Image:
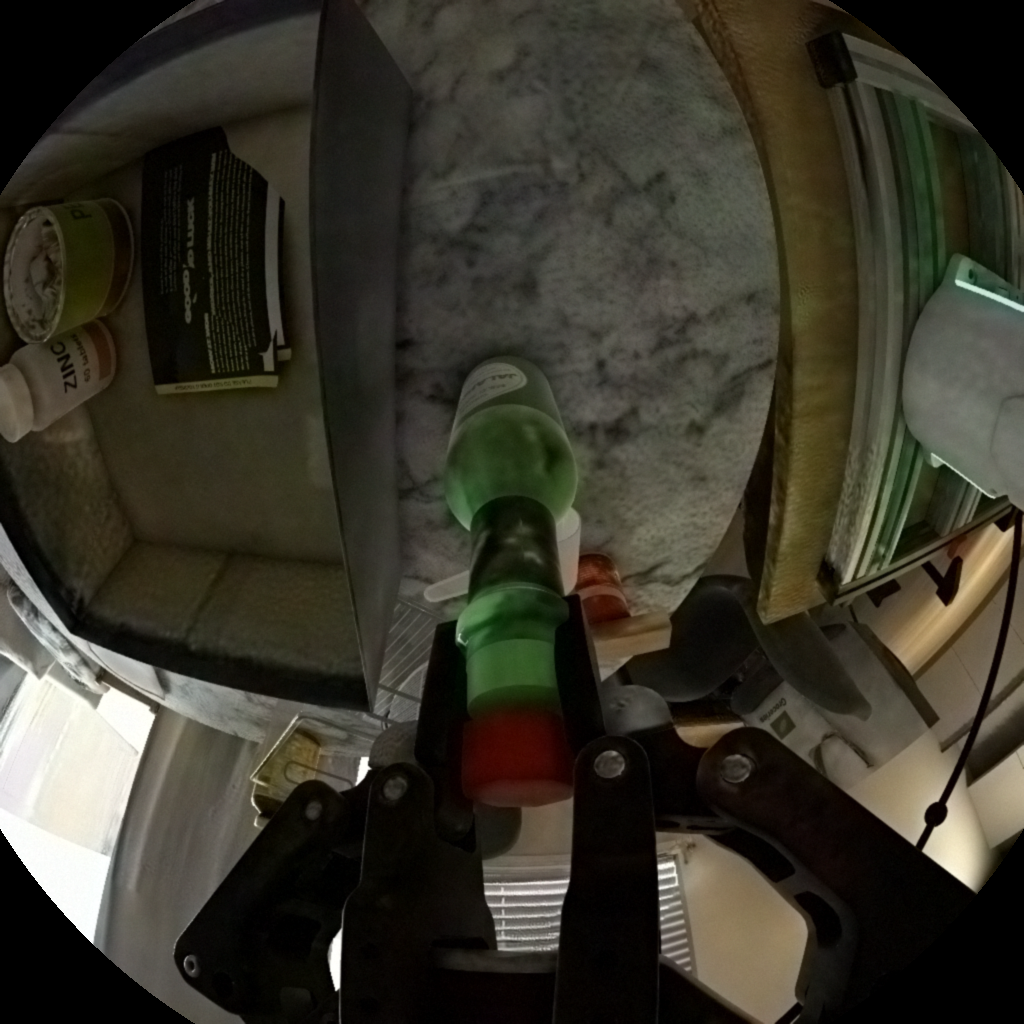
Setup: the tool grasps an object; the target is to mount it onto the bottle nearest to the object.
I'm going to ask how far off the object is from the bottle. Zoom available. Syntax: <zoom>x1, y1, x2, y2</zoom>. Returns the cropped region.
<zoom>430, 660, 610, 840</zoom>
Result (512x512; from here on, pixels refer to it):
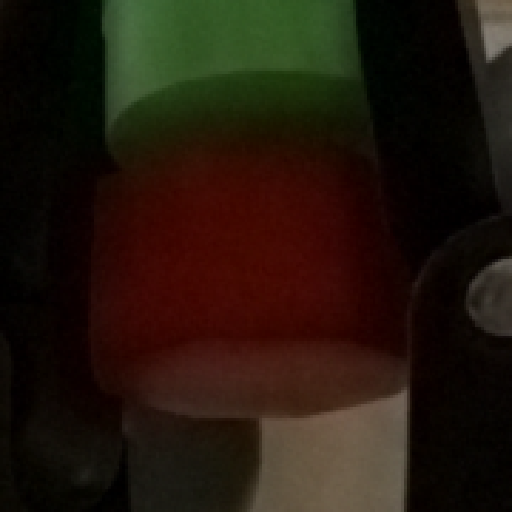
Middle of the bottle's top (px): x=259, y=145
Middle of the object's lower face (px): x=255, y=213
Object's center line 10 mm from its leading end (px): x=259, y=338
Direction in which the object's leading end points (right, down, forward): [-0.02, -0.57, 0.82]
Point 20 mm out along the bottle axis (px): x=273, y=411
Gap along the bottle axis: 3.2 mm
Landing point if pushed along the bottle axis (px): x=254, y=175
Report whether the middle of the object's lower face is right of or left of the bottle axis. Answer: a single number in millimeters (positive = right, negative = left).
-0.5
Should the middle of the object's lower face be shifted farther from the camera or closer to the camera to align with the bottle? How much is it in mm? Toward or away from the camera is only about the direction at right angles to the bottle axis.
Closer, 5.2 mm
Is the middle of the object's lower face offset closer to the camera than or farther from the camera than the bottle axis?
Farther
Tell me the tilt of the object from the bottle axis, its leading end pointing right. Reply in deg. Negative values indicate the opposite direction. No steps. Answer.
1
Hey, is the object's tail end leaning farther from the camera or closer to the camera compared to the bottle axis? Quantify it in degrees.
Closer, 1 degree
